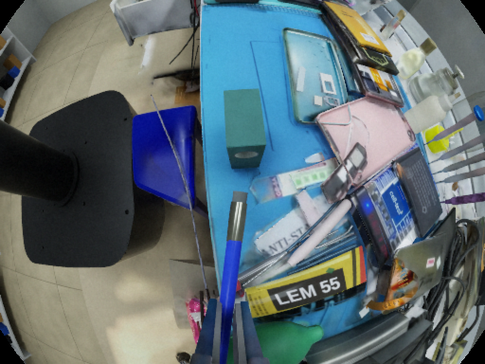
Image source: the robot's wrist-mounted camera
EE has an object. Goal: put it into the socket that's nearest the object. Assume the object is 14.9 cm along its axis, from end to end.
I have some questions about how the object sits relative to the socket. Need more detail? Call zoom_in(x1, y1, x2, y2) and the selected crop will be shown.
zoom_in(160, 80, 320, 240)
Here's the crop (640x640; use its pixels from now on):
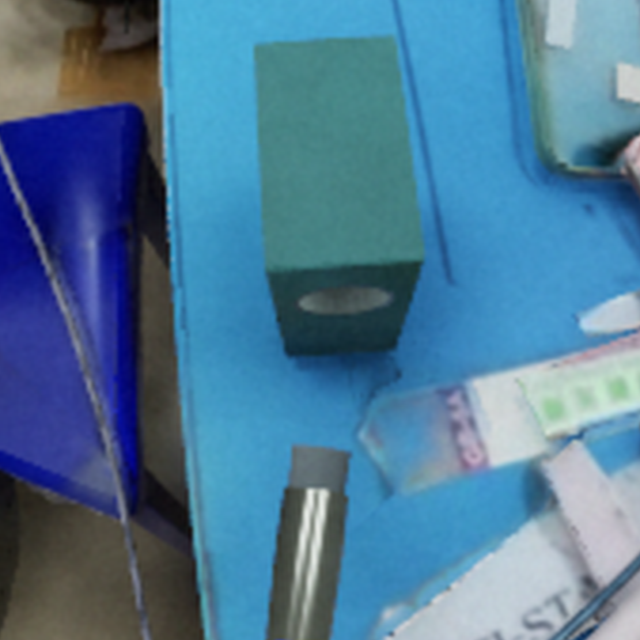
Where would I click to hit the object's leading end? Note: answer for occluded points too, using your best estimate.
(321, 449)
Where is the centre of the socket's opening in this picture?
(344, 301)
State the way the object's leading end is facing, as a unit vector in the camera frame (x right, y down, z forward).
[0.12, -0.98, 0.18]
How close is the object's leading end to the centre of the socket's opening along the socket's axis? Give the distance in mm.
27.1 mm
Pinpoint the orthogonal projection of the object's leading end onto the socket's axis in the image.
(357, 459)
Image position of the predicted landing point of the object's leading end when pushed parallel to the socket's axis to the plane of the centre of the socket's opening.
(308, 268)
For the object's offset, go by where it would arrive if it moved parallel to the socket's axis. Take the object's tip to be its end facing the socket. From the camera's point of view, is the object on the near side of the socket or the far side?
The near side.
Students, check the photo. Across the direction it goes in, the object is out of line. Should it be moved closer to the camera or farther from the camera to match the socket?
Farther
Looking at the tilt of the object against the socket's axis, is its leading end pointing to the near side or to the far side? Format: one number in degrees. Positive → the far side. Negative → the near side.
0.7
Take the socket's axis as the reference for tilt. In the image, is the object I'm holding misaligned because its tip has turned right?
Yes
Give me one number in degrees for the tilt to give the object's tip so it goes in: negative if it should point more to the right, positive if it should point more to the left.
+11.2°
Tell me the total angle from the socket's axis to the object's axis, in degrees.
11.3°
